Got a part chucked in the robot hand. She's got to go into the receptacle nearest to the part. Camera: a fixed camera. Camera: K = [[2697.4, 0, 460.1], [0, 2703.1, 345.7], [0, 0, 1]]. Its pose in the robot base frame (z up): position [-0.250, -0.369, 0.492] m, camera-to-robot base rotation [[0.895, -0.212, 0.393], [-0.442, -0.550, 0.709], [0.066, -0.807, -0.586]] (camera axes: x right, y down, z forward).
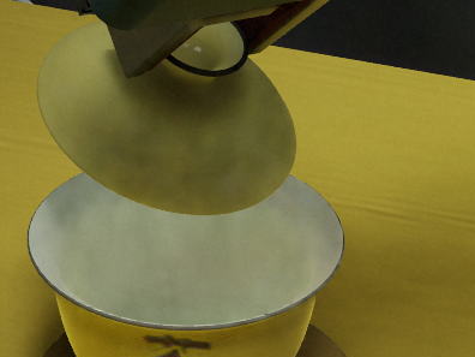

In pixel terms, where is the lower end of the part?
(167, 116)

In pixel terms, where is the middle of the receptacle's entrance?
(186, 235)

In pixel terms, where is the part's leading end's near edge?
(158, 211)

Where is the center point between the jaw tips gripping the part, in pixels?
(184, 34)

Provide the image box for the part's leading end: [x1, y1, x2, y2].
[35, 21, 294, 217]

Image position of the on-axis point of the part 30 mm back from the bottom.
(198, 40)

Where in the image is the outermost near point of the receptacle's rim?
(186, 324)

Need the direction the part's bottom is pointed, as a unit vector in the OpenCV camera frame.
[-0.36, 0.63, 0.69]

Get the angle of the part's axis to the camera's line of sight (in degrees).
48°

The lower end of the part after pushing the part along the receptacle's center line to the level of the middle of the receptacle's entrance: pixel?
(167, 229)

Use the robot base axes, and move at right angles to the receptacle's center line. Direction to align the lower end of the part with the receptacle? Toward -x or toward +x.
+x

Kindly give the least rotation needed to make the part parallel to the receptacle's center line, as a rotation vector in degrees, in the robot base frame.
[-17, -11, 0]

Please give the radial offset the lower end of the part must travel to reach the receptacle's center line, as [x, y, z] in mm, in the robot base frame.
[4.1, -4.9, 0.0]

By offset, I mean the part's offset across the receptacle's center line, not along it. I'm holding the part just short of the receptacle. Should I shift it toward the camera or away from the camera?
I should shift it toward the camera.

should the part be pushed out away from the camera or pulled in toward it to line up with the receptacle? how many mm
pulled in toward the camera, 3.1 mm

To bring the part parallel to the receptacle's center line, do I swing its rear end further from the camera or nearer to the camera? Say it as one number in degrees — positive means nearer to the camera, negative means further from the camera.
-12

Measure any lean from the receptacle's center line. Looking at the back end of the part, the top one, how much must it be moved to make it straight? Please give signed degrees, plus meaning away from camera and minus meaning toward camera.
+12°

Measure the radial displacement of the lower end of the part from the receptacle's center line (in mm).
6.4 mm
